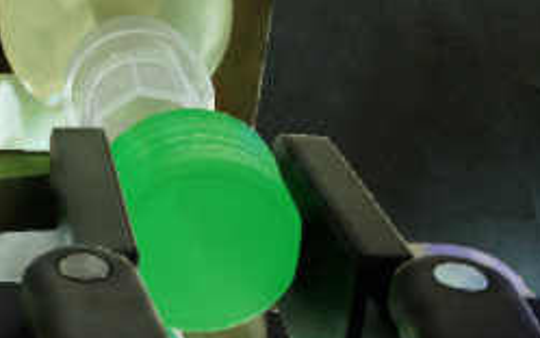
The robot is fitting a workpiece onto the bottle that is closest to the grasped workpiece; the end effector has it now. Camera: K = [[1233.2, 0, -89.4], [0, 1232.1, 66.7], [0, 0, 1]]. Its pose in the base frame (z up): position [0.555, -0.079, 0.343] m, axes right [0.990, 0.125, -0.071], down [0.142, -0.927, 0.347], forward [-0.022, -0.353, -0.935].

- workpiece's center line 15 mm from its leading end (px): [200, 240]
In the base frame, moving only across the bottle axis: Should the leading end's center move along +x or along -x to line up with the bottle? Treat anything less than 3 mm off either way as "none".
none
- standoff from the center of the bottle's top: 2.16 cm
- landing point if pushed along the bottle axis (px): [163, 125]
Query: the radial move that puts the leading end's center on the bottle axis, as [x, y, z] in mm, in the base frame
[-1.5, -3.7, 0.0]
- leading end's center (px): [182, 186]
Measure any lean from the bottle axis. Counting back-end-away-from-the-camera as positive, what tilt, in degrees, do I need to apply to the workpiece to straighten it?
-1.8 degrees
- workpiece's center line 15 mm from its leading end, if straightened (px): [198, 238]
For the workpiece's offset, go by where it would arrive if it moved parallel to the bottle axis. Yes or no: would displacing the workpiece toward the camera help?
No
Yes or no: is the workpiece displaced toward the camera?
Yes
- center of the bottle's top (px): [149, 146]
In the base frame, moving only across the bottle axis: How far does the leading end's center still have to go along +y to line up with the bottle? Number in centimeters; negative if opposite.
-0.37
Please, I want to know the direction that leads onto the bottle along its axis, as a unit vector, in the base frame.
[0.00, 0.00, -1.00]
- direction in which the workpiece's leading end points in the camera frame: [0.05, -0.37, 0.93]
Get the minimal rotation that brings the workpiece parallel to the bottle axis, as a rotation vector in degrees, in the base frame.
[-1, -1, 0]
